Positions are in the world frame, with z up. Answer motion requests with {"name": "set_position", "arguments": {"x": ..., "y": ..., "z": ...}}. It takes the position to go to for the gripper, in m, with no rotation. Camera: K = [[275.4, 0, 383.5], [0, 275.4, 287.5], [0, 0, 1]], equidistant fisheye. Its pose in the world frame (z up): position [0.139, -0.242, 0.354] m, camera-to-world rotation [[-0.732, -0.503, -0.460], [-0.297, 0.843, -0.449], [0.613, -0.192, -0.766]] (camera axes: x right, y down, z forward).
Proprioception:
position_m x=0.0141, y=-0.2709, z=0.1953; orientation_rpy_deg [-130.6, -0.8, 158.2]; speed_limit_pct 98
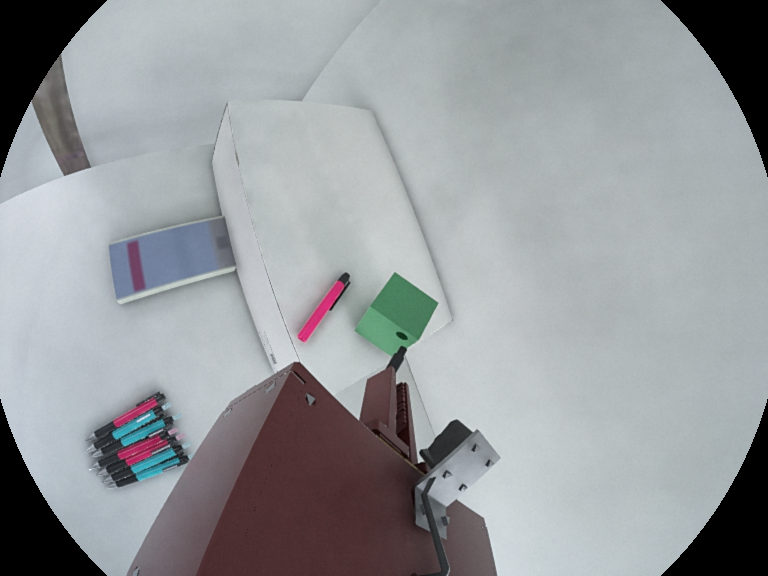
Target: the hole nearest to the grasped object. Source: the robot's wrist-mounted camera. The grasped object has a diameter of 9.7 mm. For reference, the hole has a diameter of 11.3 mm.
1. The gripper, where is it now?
x=0.0141, y=-0.2709, z=0.1953

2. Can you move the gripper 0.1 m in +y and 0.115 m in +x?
{"name": "set_position", "arguments": {"x": 0.1291, "y": -0.1709, "z": 0.1953}}
